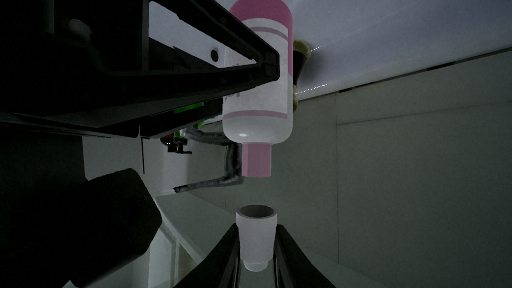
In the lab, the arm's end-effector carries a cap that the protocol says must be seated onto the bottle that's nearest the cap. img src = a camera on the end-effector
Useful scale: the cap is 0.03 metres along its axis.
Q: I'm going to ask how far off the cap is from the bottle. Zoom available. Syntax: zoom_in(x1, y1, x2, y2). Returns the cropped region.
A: zoom_in(160, 138, 310, 288)
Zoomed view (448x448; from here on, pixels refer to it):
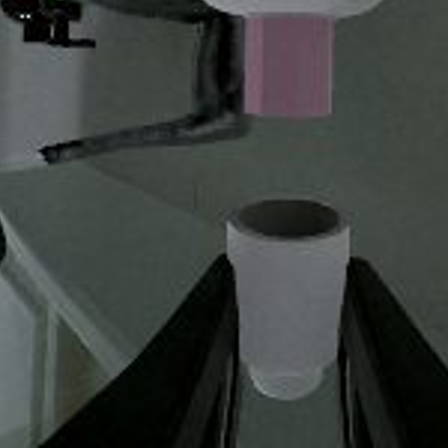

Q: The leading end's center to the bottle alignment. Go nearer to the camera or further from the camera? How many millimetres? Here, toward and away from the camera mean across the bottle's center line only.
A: Unclear from this view: probably between 8.0 mm nearer and 10.0 mm further. I'd look again from closer, or from another side.
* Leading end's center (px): (289, 216)
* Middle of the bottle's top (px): (288, 111)
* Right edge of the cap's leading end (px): (349, 217)
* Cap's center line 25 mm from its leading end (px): (286, 348)
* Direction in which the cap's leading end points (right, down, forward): [0.02, -1.00, 0.05]
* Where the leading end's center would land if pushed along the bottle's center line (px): (290, 114)
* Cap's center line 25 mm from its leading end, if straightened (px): (286, 349)
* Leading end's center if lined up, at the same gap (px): (287, 207)
